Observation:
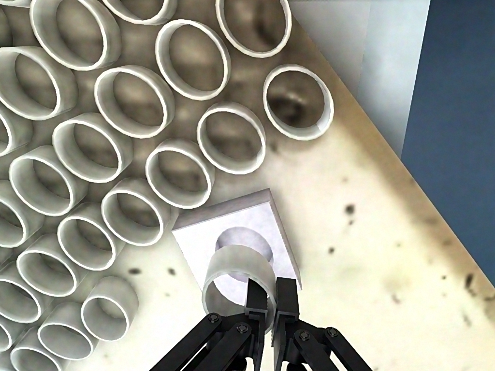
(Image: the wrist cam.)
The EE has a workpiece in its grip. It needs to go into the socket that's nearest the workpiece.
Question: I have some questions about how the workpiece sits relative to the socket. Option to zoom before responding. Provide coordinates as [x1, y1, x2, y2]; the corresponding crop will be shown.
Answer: [150, 160, 340, 350]
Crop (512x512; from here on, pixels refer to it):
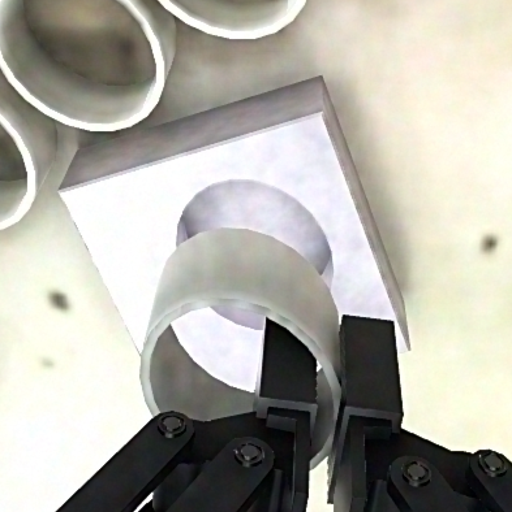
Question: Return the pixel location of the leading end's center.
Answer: (249, 316)
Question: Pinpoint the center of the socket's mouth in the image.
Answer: (255, 257)
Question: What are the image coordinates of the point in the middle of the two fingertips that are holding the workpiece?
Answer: (323, 345)
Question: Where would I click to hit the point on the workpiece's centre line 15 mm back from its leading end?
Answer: (243, 381)
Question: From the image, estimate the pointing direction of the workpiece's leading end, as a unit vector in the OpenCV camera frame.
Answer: [0.04, -0.39, 0.92]
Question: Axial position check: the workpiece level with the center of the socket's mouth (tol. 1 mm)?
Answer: no
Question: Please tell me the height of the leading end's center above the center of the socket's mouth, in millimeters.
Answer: 32 mm
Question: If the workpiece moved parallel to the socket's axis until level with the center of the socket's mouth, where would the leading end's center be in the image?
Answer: (259, 211)
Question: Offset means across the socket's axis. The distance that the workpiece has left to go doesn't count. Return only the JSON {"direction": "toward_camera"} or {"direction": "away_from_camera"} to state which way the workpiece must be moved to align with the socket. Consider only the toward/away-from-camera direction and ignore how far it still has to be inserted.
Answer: {"direction": "away_from_camera"}
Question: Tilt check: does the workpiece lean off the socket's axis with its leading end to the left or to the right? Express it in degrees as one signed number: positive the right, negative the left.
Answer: -0.2
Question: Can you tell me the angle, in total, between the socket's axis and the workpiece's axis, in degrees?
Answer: 0.3°
